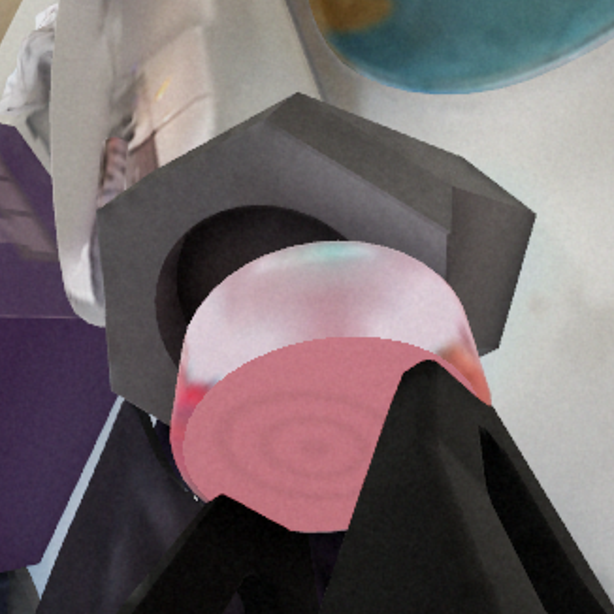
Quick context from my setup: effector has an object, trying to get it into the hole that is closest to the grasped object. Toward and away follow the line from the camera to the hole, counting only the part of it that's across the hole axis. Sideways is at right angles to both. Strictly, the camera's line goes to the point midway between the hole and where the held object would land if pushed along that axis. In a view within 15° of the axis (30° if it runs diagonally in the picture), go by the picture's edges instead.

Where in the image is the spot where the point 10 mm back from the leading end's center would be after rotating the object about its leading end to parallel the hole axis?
[316, 382]
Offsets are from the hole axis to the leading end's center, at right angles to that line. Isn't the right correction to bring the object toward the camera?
No
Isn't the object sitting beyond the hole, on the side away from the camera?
No
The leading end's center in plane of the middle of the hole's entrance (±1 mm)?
No
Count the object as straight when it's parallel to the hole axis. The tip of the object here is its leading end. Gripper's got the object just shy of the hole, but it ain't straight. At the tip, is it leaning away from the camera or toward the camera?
Toward
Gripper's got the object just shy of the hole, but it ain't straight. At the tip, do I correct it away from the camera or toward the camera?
Away
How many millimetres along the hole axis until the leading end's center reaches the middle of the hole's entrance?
19 mm
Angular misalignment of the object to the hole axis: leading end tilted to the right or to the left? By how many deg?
Left, 19°
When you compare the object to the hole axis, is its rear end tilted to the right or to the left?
Right
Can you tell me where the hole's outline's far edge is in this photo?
[229, 410]
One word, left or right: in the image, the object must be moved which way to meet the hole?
left
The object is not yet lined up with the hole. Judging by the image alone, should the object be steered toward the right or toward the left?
Toward the left
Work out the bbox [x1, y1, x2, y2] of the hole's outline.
[154, 206, 387, 422]
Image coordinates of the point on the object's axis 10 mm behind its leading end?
[332, 396]
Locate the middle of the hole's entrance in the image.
[269, 317]
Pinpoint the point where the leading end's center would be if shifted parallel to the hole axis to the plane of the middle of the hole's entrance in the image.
[346, 291]
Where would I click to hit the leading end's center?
[328, 346]
